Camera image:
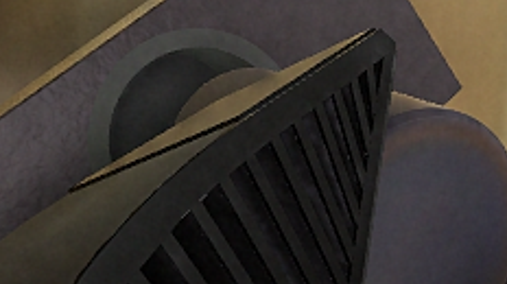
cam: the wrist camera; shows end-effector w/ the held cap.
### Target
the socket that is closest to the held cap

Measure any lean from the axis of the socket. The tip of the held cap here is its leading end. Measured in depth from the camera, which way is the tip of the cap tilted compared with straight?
Toward the camera

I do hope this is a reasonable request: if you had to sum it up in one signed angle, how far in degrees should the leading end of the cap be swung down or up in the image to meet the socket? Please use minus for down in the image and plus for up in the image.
-12°

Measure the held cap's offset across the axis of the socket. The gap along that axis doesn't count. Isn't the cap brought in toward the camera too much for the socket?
No
